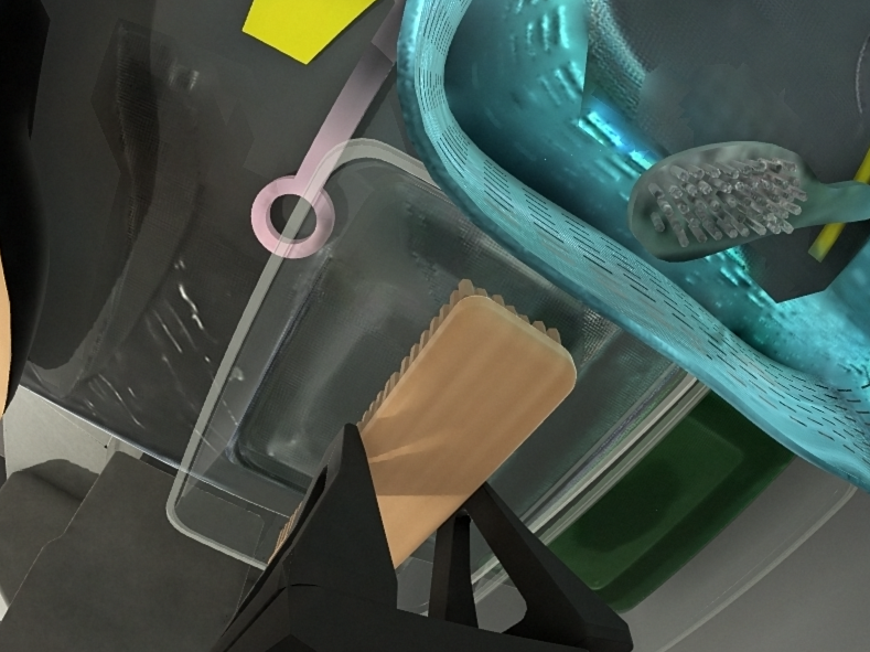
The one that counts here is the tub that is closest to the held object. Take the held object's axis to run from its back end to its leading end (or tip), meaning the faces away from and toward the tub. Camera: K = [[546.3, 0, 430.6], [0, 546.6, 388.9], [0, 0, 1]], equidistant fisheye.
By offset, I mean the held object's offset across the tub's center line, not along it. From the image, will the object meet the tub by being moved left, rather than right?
Yes
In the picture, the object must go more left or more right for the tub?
More left
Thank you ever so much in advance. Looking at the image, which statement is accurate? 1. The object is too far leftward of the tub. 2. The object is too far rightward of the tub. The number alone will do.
2
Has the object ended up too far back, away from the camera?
No
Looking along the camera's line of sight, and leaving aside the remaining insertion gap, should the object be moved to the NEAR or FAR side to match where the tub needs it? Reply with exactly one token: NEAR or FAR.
FAR
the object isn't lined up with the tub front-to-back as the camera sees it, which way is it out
forward, toward the camera
